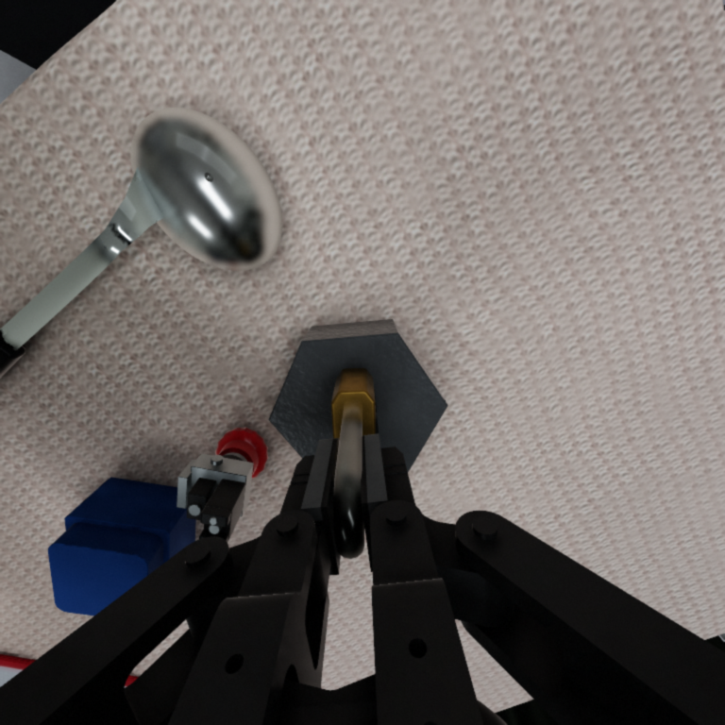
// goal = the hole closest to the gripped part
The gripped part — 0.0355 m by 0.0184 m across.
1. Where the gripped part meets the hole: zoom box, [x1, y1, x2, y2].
[150, 310, 480, 640]
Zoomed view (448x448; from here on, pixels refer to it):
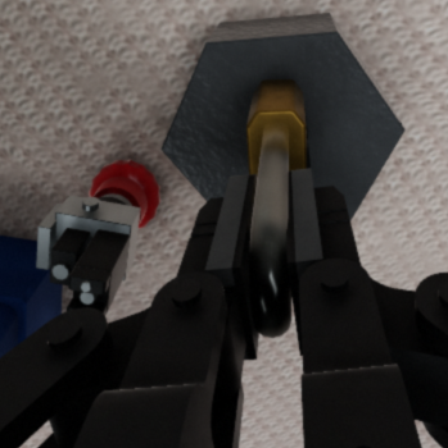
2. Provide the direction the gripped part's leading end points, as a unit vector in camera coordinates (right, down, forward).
[0.00, -0.29, 0.96]
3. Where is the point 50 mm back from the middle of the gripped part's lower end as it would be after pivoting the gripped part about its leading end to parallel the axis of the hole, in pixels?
[275, 199]
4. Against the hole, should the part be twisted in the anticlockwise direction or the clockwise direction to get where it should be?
anticlockwise
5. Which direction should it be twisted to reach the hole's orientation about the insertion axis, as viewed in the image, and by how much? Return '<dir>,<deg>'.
counterclockwise,3
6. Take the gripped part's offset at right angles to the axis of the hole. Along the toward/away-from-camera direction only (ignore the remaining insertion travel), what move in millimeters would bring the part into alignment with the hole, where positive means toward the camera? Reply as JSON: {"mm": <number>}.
{"mm": -8.4}
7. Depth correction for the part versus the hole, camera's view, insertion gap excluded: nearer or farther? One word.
farther
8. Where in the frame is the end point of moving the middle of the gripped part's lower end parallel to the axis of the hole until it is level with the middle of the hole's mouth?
[279, 120]
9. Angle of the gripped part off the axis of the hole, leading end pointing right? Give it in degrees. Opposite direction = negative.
0
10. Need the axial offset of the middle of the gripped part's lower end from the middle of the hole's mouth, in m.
0.0024 m
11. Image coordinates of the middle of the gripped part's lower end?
[279, 123]
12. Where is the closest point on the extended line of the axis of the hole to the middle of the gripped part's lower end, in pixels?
[281, 143]
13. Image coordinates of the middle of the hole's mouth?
[282, 140]
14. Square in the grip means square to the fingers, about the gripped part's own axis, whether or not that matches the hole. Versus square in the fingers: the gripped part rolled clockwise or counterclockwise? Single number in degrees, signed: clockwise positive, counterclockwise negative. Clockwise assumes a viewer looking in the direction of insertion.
5
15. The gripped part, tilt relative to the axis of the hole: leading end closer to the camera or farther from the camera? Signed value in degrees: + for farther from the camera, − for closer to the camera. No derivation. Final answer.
1
